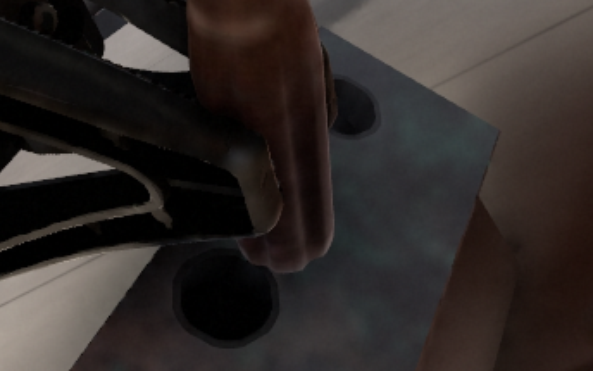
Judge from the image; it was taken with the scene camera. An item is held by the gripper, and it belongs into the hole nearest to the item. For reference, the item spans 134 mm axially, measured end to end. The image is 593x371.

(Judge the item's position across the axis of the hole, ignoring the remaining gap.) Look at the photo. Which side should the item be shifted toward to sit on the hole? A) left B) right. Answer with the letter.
A
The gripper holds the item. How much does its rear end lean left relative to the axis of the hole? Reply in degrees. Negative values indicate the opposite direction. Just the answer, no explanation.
20.0
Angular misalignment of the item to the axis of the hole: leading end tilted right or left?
right
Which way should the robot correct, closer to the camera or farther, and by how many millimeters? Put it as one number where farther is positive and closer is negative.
-4.5 mm
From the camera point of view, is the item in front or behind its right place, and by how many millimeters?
Behind, 4.5 mm
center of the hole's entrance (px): (227, 296)
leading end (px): (286, 238)
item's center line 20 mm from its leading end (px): (272, 149)
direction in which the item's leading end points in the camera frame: [0.00, 0.58, 0.81]
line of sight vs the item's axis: 33.7°
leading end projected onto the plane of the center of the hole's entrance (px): (261, 285)
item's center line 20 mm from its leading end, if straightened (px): (329, 159)
